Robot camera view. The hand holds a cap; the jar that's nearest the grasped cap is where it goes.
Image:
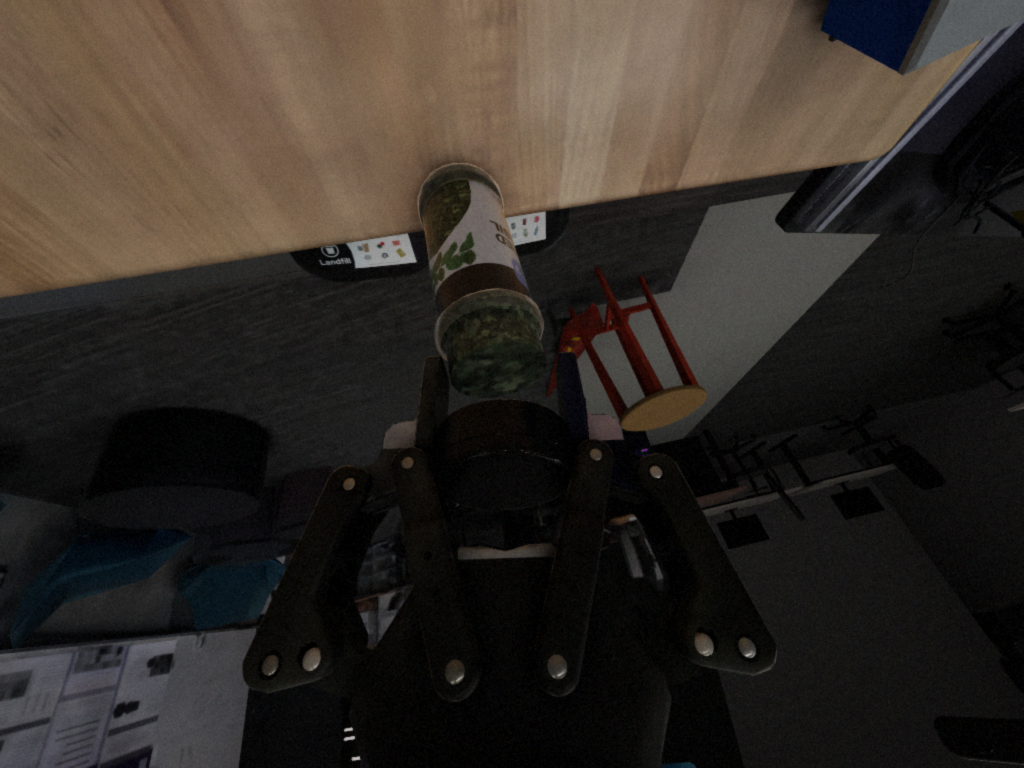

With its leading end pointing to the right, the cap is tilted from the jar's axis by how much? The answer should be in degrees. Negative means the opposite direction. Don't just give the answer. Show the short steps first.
Leading end at [502, 437]
10 mm back along its center line: [503, 460]
If it were straight, that would be at [507, 461]
The difference has a component of 4.2 px to the left
At about 2.7 px/mm, that's 4.2 / 2.7 = 1.6 mm
Its rear end leans asin(1.6 / 10) = 9° that way, so its leading end points to the right
Answer: 9
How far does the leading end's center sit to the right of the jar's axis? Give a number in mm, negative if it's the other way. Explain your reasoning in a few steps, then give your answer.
Leading end at [502, 437], jar at [499, 373]
Gap along the axis ≈ 28.1 mm
Pushed straight on, it lands at [489, 377]
Its miss has a component of 10.1 px to the left
Scale that way ≈ 2.36 px/mm
Offset = 10.1 / 2.36 = 4.3 mm
Answer: -4.3
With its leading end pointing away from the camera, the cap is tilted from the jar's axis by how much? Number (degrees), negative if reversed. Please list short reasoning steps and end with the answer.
If it were straight, the cap would be seen about 68° from end-on
It's seen about 59° from end-on
Its rear end leans 68 - 59 = 9° nearer to the camera, so its leading end points further from the camera
Answer: 9
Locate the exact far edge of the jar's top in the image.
[503, 396]
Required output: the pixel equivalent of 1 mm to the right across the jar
2.4
